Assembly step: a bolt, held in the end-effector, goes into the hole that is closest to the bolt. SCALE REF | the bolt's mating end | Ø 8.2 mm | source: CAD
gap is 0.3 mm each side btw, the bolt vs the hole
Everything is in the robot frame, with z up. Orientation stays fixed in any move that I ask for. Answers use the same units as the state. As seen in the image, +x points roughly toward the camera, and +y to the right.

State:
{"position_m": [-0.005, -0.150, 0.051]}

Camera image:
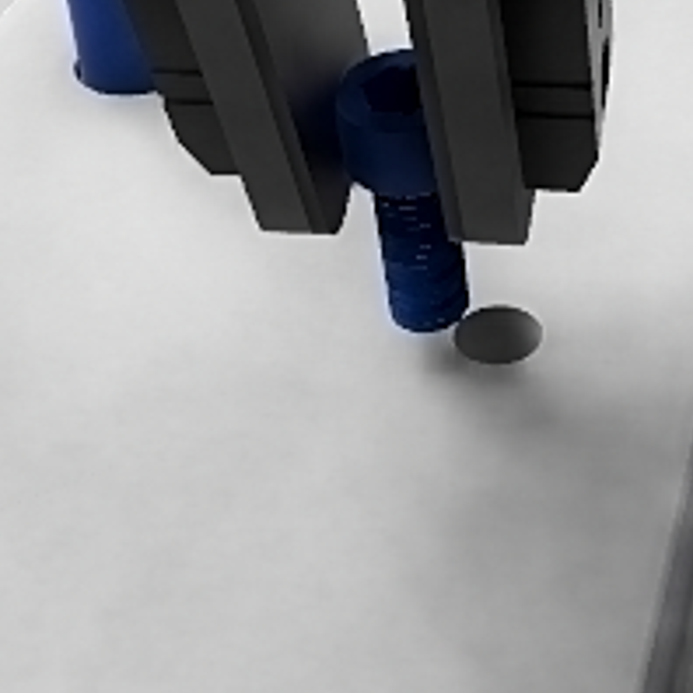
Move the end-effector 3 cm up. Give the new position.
[-0.005, -0.150, 0.081]
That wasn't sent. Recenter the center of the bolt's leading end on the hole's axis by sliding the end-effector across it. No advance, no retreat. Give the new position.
[-0.005, -0.143, 0.051]
